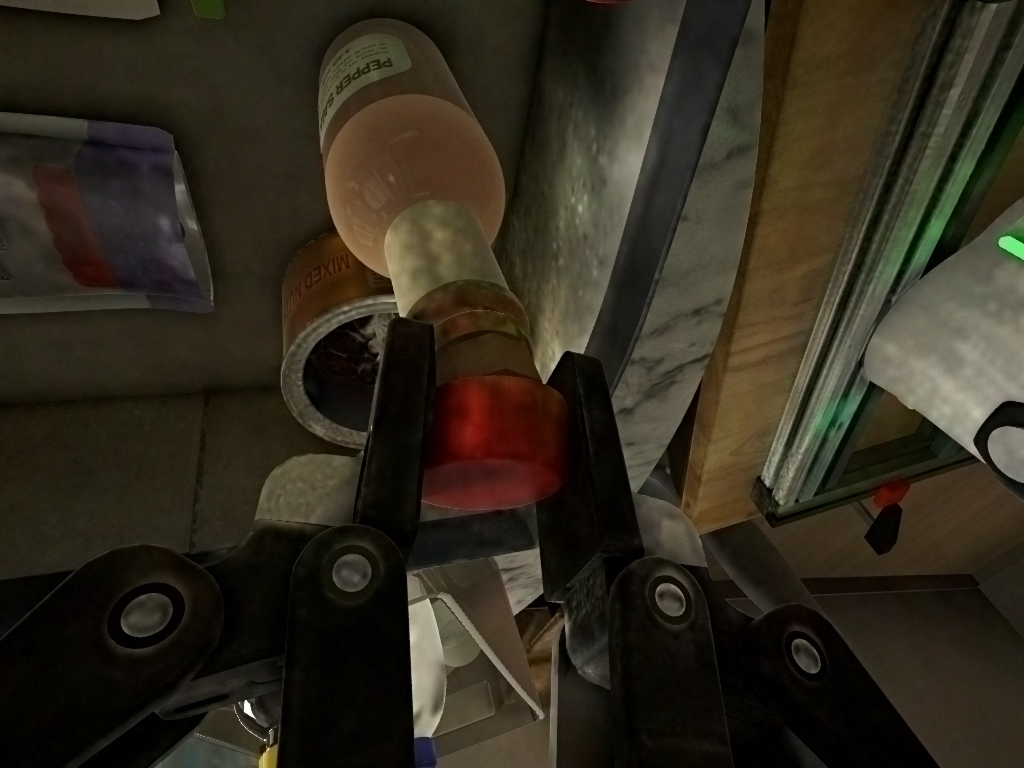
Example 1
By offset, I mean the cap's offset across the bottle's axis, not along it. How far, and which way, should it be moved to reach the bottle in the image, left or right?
1 mm right

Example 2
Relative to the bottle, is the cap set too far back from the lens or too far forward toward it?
Too far forward toward the lens, 6 mm.

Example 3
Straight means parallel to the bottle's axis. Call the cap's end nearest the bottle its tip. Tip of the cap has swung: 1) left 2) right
2

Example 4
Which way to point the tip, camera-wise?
Away from the camera.

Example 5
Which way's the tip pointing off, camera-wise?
Toward the camera.

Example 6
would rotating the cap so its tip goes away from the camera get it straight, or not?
yes
